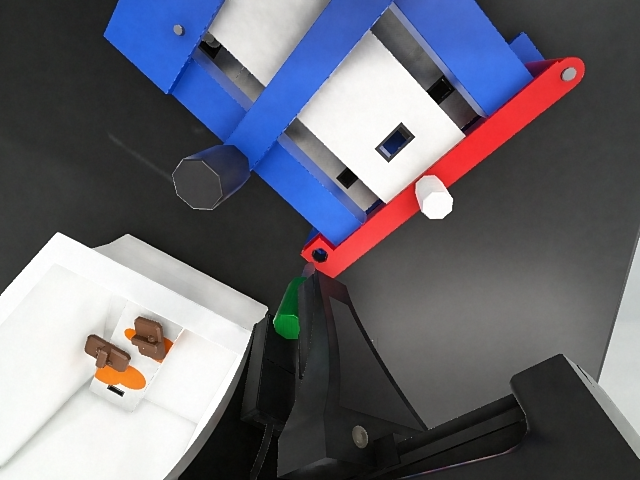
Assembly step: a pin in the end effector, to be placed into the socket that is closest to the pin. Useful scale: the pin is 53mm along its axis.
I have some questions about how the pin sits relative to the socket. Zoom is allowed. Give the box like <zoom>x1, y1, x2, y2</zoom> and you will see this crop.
<zoom>250, 220, 350, 320</zoom>
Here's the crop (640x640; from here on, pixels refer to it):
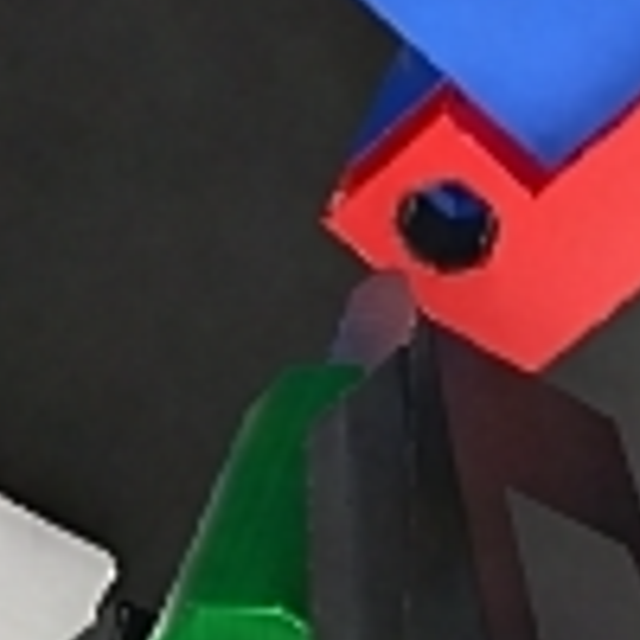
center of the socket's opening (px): (445, 227)
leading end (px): (394, 278)
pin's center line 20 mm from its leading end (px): (350, 406)
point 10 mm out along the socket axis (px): (426, 284)
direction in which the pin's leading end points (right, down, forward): [0.15, -0.45, 0.88]
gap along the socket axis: 3 mm
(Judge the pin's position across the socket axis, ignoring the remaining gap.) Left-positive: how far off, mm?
3 mm
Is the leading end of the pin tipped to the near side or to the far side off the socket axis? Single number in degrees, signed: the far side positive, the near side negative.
0
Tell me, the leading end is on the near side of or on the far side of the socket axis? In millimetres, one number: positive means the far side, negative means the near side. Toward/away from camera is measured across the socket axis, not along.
5
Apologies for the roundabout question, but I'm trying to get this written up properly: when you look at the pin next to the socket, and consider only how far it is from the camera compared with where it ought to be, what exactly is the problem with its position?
It's too far from the camera
